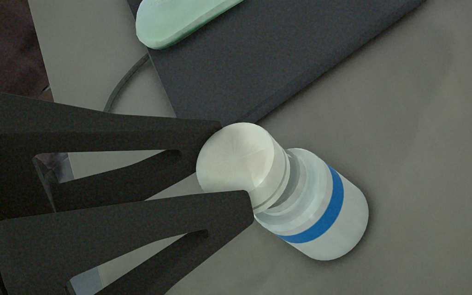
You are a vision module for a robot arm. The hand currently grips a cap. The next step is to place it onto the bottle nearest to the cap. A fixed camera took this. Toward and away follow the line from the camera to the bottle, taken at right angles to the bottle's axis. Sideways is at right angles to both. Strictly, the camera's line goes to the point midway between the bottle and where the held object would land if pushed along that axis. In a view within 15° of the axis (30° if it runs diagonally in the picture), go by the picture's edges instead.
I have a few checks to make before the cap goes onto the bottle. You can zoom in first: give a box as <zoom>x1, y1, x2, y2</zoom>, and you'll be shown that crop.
<zoom>150, 100, 310, 260</zoom>
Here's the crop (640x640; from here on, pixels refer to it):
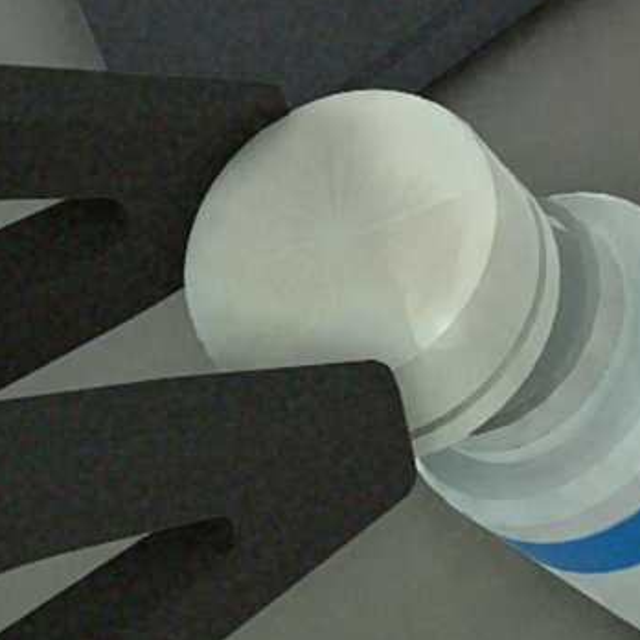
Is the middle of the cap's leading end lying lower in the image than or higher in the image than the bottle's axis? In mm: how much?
Lower, 3.8 mm
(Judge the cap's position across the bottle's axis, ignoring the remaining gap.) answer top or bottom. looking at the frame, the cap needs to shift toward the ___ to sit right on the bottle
top
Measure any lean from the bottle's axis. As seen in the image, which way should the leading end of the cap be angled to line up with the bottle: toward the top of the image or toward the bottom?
top
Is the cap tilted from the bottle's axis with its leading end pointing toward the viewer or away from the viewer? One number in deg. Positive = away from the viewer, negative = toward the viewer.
7
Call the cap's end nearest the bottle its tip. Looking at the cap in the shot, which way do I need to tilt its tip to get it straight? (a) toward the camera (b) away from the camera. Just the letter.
a
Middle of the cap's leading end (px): (398, 306)
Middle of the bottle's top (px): (488, 313)
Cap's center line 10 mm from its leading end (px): (347, 250)
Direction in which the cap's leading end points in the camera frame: [0.40, 0.45, 0.80]
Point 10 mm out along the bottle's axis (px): (421, 263)
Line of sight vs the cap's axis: 36 deg
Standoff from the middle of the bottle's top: 8.6 mm
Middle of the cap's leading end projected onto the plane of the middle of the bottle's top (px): (456, 349)
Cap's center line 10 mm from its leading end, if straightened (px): (328, 256)
